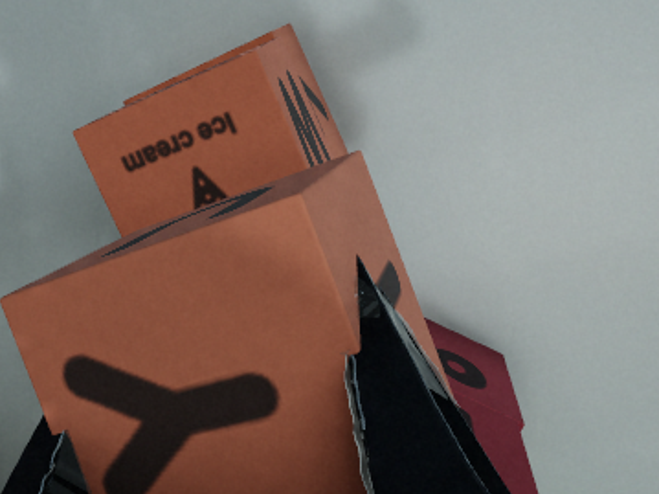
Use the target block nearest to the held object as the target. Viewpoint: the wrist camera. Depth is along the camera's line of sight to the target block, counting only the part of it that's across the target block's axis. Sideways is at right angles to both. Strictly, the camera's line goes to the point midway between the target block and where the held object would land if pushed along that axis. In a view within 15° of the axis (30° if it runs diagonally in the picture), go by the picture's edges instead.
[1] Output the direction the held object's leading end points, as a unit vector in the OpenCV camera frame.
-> [0.31, -0.15, 0.94]
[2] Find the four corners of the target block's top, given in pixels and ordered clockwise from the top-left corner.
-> [69, 131], [256, 48], [341, 244], [155, 312]
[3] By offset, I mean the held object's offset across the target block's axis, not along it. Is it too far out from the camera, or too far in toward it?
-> Too far out from the camera, 1.6 mm.
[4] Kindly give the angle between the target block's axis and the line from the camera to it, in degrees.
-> 18.5
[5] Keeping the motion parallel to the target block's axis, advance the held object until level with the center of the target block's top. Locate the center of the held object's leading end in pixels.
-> [304, 250]
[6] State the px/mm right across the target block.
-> 4.2
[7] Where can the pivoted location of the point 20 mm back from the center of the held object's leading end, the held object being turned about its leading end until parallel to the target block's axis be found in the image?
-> [273, 354]
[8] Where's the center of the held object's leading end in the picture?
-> [286, 310]
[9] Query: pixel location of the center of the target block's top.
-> [203, 187]
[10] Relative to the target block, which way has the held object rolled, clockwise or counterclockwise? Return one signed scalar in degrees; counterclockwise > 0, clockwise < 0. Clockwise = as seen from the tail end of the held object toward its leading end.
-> -1.2
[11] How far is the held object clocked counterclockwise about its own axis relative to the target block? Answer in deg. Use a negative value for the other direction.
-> -1.2
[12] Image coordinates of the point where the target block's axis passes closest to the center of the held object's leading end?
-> [163, 232]
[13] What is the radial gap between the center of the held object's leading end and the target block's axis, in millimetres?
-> 28.5
